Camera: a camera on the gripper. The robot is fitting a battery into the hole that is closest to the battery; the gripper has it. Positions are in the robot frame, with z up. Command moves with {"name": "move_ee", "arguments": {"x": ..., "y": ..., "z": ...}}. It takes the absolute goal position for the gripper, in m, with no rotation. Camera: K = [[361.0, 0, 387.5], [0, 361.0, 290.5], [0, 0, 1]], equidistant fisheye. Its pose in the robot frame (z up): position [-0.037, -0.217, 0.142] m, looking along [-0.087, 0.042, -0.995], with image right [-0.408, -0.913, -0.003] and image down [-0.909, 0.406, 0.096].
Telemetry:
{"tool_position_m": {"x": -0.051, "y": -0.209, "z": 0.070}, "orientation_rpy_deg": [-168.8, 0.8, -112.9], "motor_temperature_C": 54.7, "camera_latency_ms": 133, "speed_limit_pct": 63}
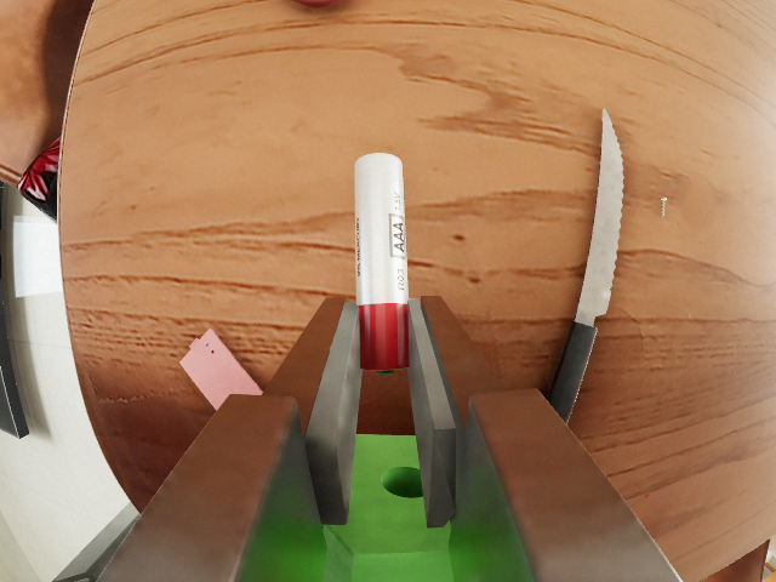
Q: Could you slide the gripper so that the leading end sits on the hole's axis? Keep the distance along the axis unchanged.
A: {"name": "move_ee", "arguments": {"x": -0.055, "y": -0.216, "z": 0.065}}
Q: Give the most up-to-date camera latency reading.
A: 133 ms
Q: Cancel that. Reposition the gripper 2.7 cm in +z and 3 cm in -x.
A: {"name": "move_ee", "arguments": {"x": -0.081, "y": -0.209, "z": 0.097}}
